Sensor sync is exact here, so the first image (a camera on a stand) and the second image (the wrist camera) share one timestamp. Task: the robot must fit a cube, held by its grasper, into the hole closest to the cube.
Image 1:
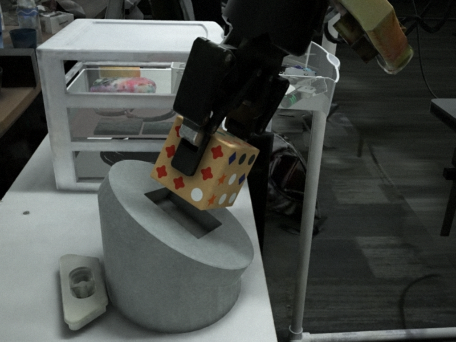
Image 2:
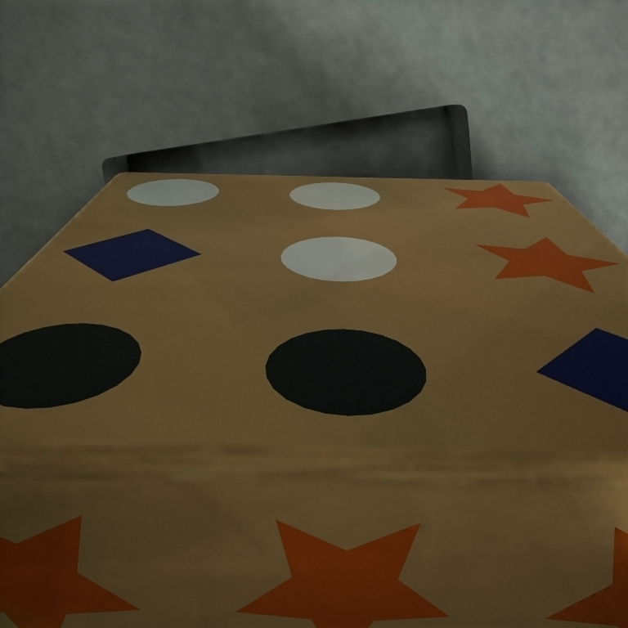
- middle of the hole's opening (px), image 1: [185, 209]
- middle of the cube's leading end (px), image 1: [191, 192]
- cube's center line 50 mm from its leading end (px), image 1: [216, 141]
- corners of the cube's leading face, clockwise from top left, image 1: [148, 176], [184, 176], [232, 206], [200, 211]
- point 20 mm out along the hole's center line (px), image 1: [197, 192]
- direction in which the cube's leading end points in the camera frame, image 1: [-0.43, 0.88, 0.21]
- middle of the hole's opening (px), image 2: [308, 306]
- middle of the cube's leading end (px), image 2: [326, 360]
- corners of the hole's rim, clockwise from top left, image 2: [98, 158], [467, 102], [490, 434], [176, 476]
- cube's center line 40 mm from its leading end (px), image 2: [330, 573]
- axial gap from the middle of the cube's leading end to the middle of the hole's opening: 18.0 mm
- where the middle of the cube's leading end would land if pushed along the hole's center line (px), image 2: [324, 321]
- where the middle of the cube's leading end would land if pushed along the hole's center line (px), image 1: [181, 208]
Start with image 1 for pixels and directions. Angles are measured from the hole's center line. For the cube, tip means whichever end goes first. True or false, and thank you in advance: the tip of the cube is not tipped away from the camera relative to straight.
True
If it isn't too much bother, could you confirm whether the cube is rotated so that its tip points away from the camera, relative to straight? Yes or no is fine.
No
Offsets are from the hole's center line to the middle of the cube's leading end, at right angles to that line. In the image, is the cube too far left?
Yes
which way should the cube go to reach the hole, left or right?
right
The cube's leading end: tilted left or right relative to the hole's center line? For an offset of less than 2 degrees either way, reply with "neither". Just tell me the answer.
right
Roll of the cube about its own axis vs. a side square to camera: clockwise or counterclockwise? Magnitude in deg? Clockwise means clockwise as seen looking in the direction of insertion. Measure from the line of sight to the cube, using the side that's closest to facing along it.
clockwise, 26 degrees
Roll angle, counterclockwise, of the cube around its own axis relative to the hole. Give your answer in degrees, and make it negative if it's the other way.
-10
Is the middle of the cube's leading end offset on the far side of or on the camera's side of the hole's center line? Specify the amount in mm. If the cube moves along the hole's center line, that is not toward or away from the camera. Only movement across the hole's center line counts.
camera's side, 1.5 mm
